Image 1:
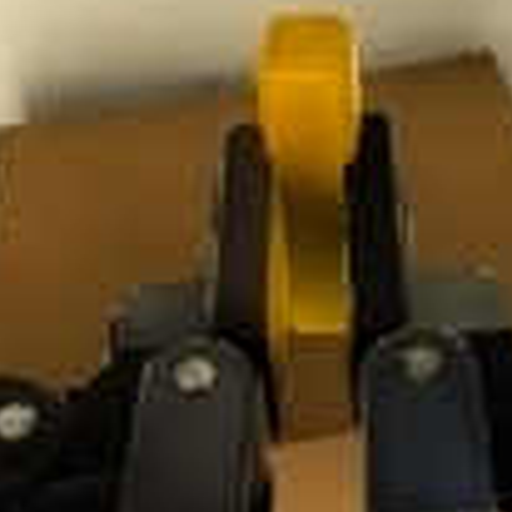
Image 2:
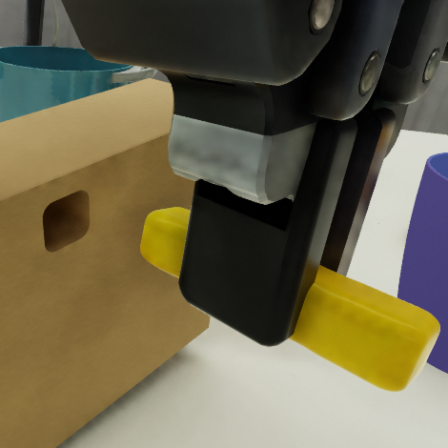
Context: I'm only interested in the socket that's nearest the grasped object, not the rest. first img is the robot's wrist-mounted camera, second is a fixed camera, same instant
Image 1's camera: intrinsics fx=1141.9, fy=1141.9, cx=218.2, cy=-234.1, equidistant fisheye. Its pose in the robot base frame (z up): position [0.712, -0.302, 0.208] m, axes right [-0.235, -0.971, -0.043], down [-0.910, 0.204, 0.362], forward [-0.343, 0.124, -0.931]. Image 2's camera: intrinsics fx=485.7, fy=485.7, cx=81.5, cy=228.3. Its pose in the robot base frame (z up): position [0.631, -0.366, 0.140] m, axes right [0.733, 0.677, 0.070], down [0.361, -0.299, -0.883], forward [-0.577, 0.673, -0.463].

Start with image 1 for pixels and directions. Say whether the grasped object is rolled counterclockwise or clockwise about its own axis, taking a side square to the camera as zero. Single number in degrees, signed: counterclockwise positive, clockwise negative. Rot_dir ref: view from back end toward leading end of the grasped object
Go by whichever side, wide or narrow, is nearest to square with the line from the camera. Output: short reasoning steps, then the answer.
Across its leading end, its midline runs from (291, 309) to (364, 311)
Square to the camera, that would run from (291, 313) to (364, 306)
So it's rolled about 9° clockwise
=> -9
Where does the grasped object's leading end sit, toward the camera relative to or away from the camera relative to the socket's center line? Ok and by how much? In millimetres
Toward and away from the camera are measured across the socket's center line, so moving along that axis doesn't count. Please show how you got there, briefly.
Image 1: leading end at (327, 310), socket at (388, 365)
Image 2: leading end at (155, 229), socket at (67, 221)
Let g be the gap along the axis, d the offset away from image 1's camera, and s the offset to the right in image 1
s ≈ -8.6 mm
In image 1 it looks 9.1 mm out along the axis: 0.62 g + 0.78 d + 0.03 s = 9.1
In image 2 it looks -8.5 mm across the axis (down is positive): 0.78 d + 0.62 s = -8.5
Solving: g = 20.2 mm, d = -4.1 mm
=> Toward, 4.1 mm
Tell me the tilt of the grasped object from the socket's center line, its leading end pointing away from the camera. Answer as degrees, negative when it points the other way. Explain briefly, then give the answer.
If it were straight, the grasped object would be seen about 41° from end-on
It's seen about 39° from end-on
Its back end leans 41 - 39 = 2° toward the camera, so its leading end points away from the camera
=> +2
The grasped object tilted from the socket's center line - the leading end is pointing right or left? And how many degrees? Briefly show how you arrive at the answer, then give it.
Leading end at (327, 310)
50 mm back along its center line: (305, 55)
If it were straight, that would be at (297, 45)
The difference has a component of 7.3 px right
At about 8.12 px/mm, that's 7.3 / 8.12 = 0.9 mm
Its back end leans asin(0.9 / 50) = 1° that way, so its leading end points left
=> Left, 1°
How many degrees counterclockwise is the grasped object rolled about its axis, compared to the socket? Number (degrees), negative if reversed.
-14
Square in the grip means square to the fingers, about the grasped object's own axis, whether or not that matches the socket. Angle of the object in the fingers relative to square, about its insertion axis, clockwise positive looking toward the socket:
+5°
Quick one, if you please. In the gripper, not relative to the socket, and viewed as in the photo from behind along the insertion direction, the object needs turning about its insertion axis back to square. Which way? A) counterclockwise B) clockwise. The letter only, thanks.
A
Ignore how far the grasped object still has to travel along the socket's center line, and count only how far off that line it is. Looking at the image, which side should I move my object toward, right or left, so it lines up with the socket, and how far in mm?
Right, 8.6 mm
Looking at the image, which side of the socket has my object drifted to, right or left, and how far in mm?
Left, 8.6 mm
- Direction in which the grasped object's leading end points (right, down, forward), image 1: [0.11, 0.91, 0.40]
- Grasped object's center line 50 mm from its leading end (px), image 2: (400, 347)
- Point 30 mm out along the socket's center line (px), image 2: (161, 278)
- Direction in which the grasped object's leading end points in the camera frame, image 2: [-0.64, -0.36, 0.68]
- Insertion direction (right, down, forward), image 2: [-0.66, -0.39, 0.65]
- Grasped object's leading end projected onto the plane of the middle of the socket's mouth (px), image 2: (94, 198)
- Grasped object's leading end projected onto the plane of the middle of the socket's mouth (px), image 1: (336, 388)
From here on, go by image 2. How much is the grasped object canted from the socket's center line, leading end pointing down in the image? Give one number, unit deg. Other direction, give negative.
+1
